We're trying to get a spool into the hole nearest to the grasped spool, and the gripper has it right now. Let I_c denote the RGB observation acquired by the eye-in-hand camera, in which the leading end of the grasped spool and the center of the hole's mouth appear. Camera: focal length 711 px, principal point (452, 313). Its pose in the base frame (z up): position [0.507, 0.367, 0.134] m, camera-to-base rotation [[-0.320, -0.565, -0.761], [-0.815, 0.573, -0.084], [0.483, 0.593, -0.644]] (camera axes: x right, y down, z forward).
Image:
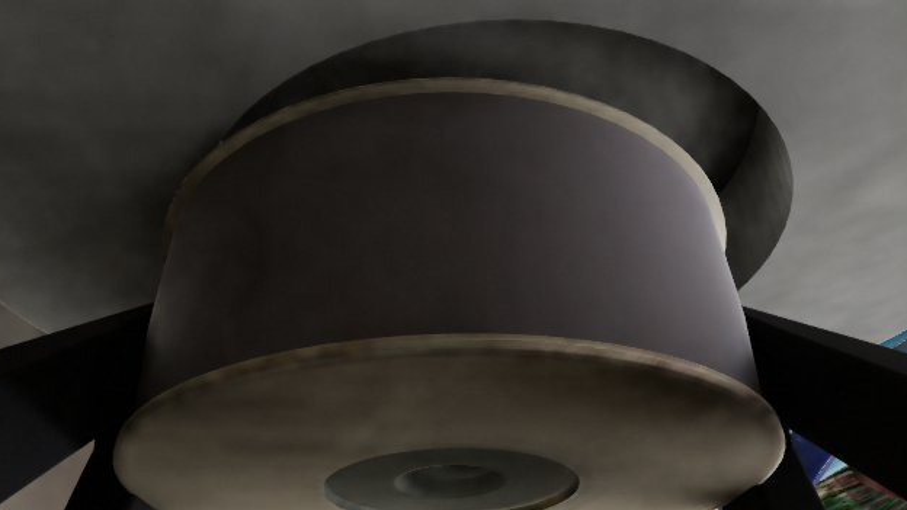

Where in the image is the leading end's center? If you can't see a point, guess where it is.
(446, 288)
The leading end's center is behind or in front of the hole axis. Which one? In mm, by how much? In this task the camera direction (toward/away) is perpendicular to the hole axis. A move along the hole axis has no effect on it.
3.5 mm behind
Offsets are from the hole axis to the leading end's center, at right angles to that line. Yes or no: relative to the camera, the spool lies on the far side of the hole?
Yes
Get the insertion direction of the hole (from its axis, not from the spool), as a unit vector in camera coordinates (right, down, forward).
[-0.01, -0.87, 0.50]
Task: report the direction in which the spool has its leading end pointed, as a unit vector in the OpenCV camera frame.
[-0.03, -0.86, 0.51]
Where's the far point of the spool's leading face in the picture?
(455, 395)
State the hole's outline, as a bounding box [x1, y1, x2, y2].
[200, 20, 792, 375]
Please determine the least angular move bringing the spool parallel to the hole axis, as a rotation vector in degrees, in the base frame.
[-1, 0, 0]
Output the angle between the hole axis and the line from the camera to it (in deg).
55.9
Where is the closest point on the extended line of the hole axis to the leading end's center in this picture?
(492, 272)
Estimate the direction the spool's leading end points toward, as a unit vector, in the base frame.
[0.11, -0.52, -0.85]
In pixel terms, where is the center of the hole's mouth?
(491, 258)
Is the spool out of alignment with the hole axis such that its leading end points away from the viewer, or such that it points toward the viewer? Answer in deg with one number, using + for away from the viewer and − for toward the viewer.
0.6
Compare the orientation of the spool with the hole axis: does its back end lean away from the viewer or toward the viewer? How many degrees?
0.6° toward
